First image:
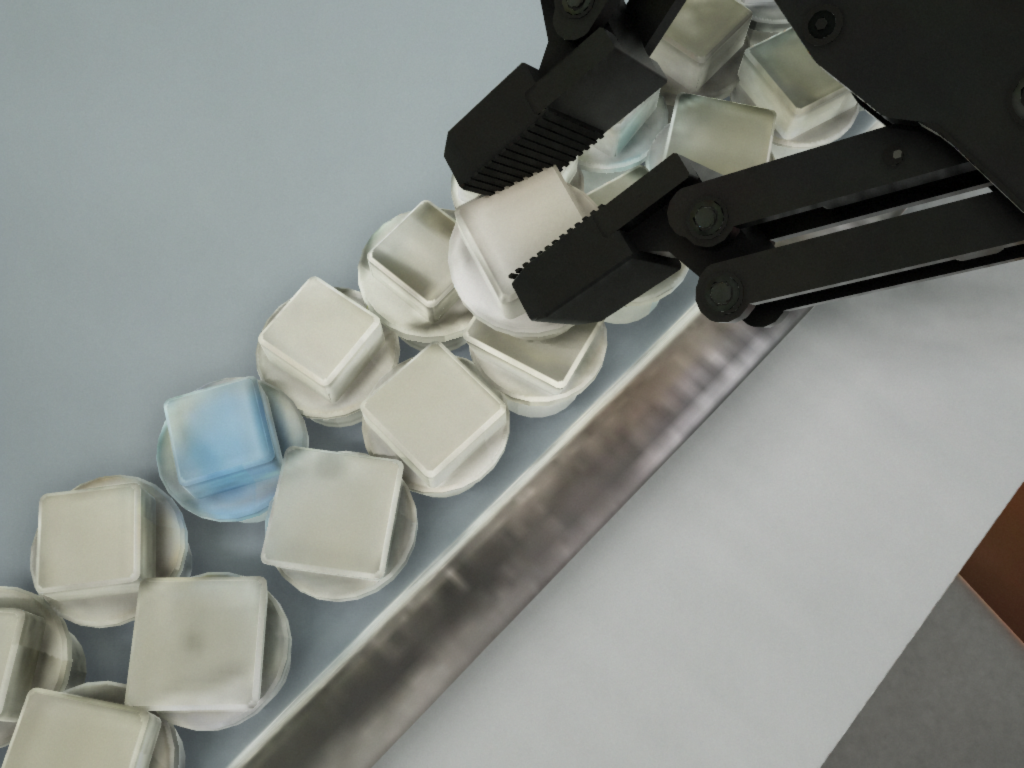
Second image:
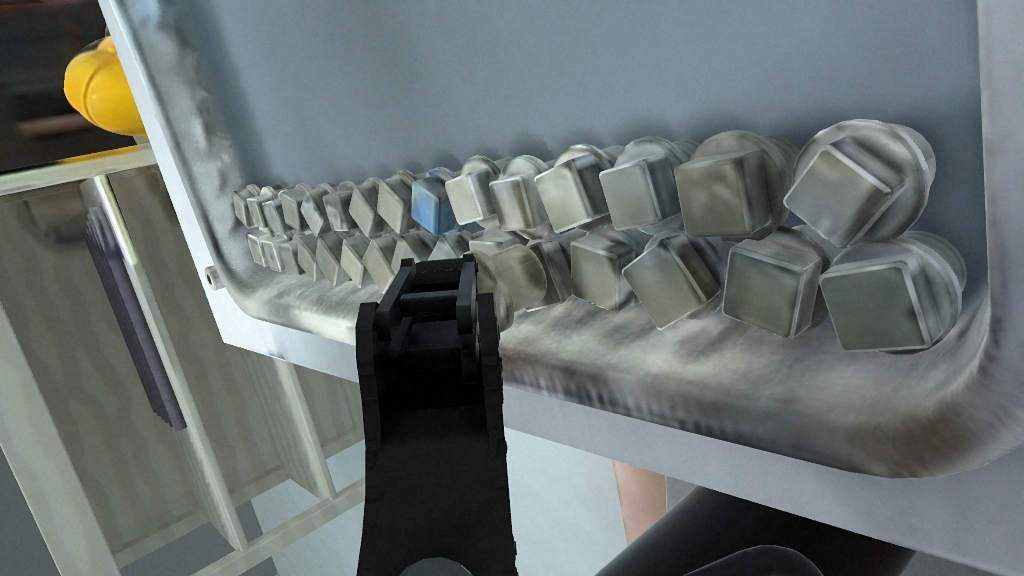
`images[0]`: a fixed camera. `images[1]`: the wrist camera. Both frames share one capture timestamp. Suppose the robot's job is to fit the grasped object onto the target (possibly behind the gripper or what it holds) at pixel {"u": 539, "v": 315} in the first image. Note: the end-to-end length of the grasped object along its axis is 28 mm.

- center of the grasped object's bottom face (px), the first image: (535, 290)
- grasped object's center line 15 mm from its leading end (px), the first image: (531, 260)
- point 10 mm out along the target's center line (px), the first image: (540, 289)
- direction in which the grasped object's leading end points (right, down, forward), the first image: [0.06, 0.23, 0.97]
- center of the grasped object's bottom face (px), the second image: (530, 271)
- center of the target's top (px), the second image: (531, 279)
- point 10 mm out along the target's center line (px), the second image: (508, 289)
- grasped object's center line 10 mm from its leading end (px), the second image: (504, 282)
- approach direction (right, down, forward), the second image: [0.74, -0.33, 0.59]
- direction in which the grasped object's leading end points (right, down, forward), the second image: [0.82, -0.37, 0.44]
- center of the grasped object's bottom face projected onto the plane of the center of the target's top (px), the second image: (534, 269)
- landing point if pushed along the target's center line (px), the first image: (535, 294)

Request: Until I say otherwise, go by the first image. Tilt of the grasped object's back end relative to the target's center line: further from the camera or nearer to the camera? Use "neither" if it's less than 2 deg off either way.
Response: nearer

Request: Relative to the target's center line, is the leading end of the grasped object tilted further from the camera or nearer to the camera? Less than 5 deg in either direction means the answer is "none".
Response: further

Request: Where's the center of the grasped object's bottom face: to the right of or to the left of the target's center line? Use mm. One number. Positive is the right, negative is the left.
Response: -0.9

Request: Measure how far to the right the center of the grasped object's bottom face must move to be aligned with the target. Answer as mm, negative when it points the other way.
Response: 0.9

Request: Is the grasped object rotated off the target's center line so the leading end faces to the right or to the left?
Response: right

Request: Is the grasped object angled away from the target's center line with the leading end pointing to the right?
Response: yes

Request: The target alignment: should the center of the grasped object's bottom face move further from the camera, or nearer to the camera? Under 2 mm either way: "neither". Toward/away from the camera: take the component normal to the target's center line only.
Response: nearer

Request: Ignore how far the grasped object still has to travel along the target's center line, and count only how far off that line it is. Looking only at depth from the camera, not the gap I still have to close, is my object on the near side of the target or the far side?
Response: It's on the far side.
